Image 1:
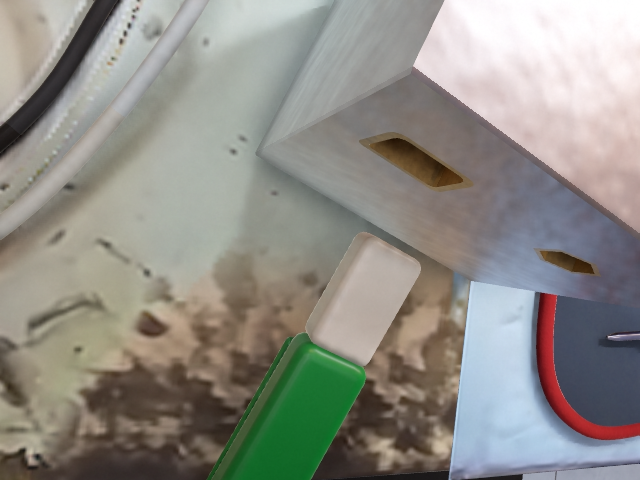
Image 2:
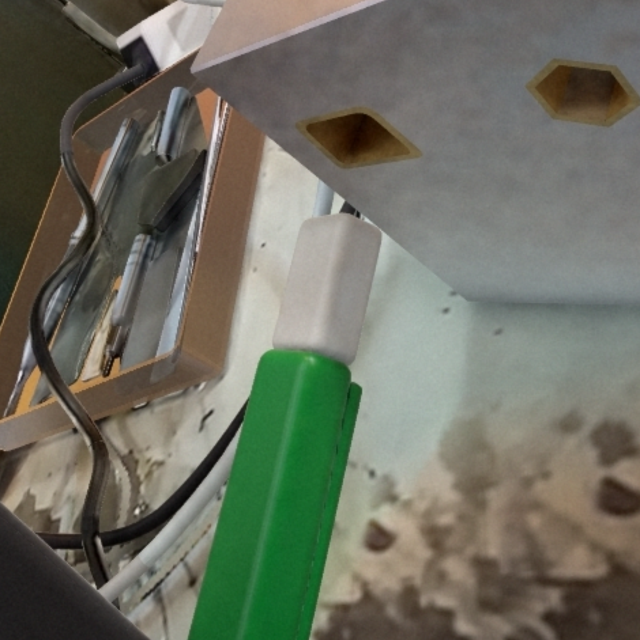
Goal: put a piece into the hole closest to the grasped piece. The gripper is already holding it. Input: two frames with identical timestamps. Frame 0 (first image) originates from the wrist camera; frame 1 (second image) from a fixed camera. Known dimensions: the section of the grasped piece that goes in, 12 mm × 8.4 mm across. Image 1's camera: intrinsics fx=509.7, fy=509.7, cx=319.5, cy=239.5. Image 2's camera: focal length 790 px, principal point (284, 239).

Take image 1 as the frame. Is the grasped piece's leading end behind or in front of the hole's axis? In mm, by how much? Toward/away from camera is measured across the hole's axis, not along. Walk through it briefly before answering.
Image 1: leading end at (391, 245), hole at (416, 163)
Image 2: leading end at (342, 221), hole at (354, 139)
Let g be the gap along the axis, d the offset away from image 1's camera, and s the offset to the right in image 1
s ≈ 1.7 mm
In image 1 it looks 12.0 mm out along the axis: 0.94 g + 0.34 d = 12.0
In image 2 it looks 2.6 mm across the axis (right is positive): 0.99 d + 0.17 s = 2.6
Solving: g = 11.9 mm, d = 2.3 mm
Answer: 2.3 mm behind
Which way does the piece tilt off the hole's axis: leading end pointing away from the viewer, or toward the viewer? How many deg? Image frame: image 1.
10 degrees toward
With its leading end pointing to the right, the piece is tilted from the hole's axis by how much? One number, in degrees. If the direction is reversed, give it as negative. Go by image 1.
5
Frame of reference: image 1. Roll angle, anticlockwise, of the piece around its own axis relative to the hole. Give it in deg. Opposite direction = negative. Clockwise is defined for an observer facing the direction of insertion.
5
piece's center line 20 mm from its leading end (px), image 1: (323, 365)
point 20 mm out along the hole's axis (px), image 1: (358, 289)
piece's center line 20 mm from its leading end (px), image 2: (305, 381)
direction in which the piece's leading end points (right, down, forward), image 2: [0.24, -0.94, 0.24]
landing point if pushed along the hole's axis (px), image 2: (375, 142)
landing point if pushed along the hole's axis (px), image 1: (425, 173)
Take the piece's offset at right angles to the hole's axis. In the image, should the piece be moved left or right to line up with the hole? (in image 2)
Left
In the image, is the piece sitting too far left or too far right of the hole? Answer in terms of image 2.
Right
